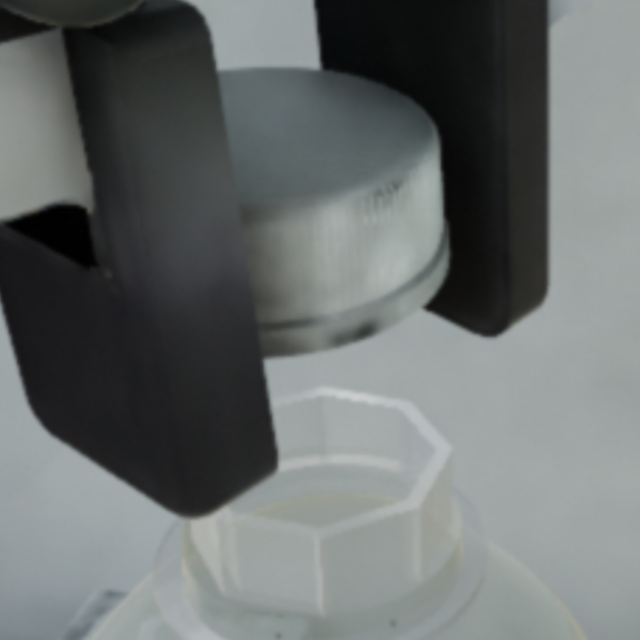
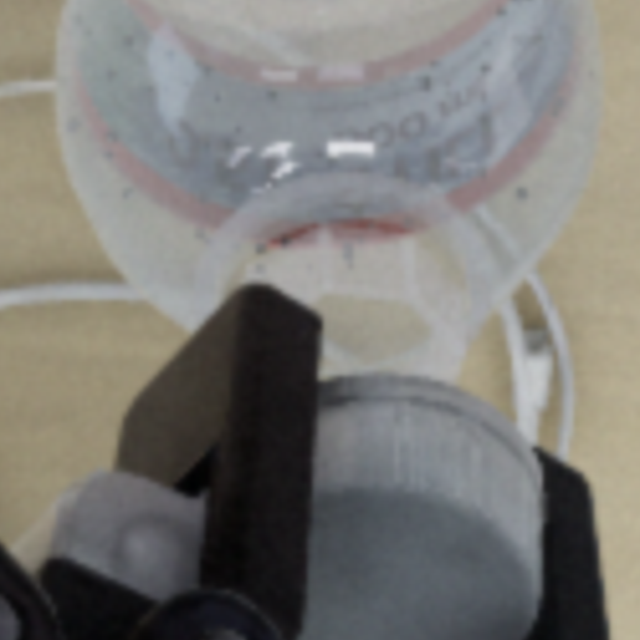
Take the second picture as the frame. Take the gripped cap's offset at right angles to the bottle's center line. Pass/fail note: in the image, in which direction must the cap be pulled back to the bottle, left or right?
Left
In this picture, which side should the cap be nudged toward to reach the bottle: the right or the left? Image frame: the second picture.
It should be nudged toward the left.
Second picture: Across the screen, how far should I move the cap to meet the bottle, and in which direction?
2.3 mm to the left
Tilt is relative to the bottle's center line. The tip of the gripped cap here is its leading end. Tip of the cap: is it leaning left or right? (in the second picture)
Right.
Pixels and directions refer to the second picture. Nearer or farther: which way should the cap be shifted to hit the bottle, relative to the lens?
Farther
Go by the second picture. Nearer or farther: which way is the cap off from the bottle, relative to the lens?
Nearer
